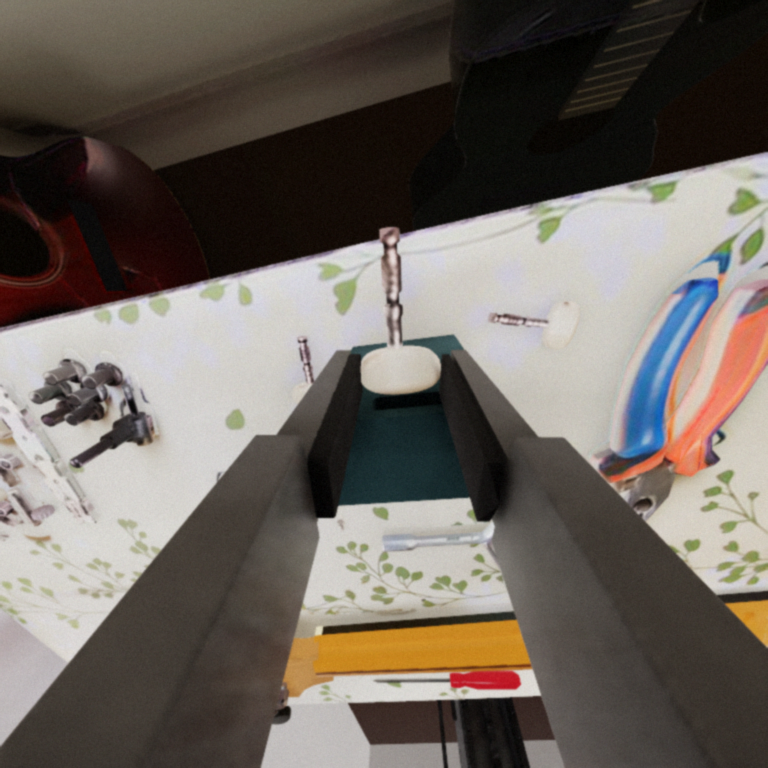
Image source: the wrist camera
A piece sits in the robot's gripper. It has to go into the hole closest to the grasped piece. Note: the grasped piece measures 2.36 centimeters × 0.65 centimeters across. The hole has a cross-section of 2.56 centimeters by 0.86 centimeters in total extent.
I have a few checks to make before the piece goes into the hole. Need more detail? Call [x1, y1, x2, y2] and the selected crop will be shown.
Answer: [270, 150, 550, 430]
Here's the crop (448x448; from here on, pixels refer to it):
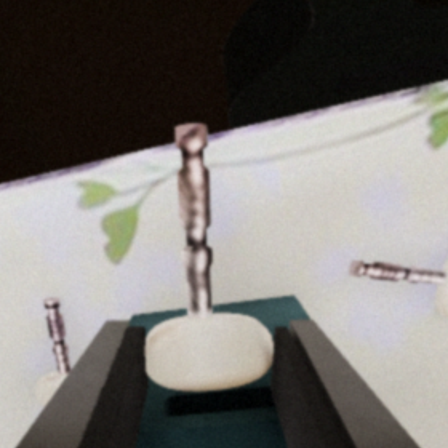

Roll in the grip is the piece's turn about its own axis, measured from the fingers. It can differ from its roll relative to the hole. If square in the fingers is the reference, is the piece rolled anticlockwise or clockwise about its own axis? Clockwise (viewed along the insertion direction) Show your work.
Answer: Across its leading end, its midline runs from (164, 391) to (255, 382)
Square in the fingers, that would run from (164, 389) to (256, 384)
So it's rolled about 6° anticlockwise
Answer: anticlockwise

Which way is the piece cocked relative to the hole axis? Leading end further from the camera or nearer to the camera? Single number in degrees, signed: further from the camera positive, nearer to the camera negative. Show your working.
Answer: If it were straight, the piece would be seen about 65° from end-on
It's seen about 70° from end-on
Its rear end leans 70 - 65 = 5° further from the camera, so its leading end points nearer to the camera
Answer: -5

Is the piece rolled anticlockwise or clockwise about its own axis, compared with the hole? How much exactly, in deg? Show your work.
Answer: Across its leading end, its midline runs from (164, 391) to (255, 382)
Matched to the hole, that would run from (164, 388) to (256, 385)
So it's rolled about 8° anticlockwise
Answer: anticlockwise, 8°

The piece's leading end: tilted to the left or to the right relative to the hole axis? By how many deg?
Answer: left, 4°

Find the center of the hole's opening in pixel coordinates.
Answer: (231, 400)

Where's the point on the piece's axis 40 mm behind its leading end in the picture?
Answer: (197, 153)

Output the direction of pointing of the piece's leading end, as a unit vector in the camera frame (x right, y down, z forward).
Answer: [0.07, 0.95, 0.31]

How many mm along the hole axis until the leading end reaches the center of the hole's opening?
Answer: 2.9 mm

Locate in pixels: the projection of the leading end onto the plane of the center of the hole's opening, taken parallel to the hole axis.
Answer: (212, 400)

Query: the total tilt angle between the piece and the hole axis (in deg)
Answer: 6°
